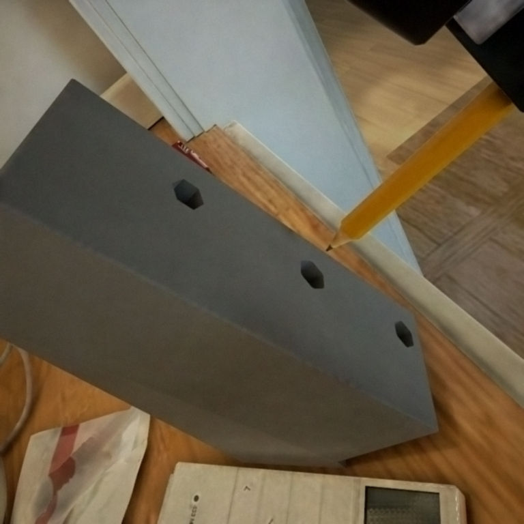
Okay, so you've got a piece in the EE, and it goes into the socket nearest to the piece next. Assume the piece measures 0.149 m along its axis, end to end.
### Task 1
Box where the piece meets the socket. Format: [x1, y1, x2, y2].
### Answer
[250, 170, 420, 340]
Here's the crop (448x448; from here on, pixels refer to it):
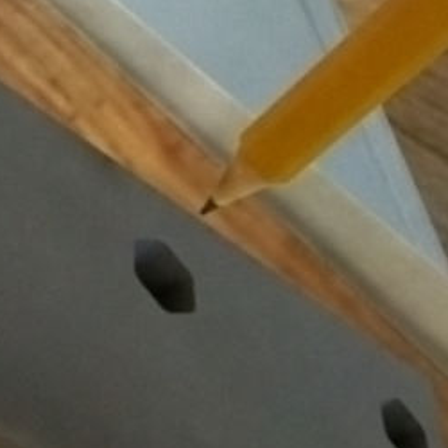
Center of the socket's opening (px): (164, 275)
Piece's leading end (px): (201, 213)
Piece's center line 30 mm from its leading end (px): (375, 59)
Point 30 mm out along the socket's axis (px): (351, 151)
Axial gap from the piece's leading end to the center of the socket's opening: 9.8 mm
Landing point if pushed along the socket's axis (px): (146, 252)
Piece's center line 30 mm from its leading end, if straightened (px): (401, 75)
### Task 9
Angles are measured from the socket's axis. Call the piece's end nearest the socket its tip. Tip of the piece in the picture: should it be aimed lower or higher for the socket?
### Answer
higher
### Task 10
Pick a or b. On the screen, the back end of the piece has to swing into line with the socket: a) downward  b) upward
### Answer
a
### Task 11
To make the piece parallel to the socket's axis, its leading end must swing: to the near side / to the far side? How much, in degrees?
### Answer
Near side, 6 degrees
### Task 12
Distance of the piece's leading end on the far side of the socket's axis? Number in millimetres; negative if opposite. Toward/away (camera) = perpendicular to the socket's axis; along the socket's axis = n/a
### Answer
-0.5
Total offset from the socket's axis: 4.0 mm
